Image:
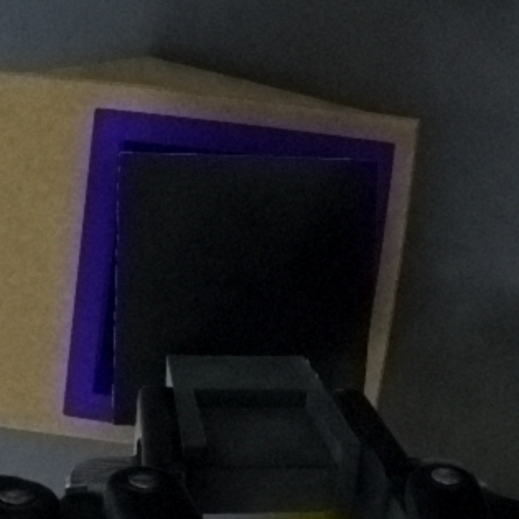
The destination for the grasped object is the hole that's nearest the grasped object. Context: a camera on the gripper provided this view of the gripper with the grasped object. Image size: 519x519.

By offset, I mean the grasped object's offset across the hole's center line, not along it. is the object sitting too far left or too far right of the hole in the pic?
too far right

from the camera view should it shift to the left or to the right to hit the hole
to the left

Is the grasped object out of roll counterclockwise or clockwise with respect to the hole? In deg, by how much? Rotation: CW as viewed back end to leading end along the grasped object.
Counterclockwise, 5°

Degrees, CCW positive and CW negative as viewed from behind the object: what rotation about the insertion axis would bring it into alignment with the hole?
-5°

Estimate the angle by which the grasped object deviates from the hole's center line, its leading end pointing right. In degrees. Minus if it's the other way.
-3

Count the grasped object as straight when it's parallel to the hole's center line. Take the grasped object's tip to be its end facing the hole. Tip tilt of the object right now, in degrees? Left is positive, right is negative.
+3°

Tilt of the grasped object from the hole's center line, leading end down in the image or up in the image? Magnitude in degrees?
Up, 4°

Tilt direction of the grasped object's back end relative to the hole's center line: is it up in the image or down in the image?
Down

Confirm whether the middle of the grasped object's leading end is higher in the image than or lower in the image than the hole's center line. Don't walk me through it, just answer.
Higher

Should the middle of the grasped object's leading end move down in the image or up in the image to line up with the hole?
Down
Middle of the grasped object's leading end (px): (243, 289)
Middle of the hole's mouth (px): (228, 284)
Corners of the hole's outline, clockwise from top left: (119, 139), (366, 168), (328, 419), (91, 394)
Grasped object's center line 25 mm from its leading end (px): (262, 320)
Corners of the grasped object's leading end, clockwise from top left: (119, 152), (375, 159), (352, 412), (112, 412)
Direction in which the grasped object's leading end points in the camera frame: [0.03, -0.16, 0.99]
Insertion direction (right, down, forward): [0.08, -0.09, 0.99]
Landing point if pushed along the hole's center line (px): (237, 278)
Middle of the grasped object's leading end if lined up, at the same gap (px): (233, 295)
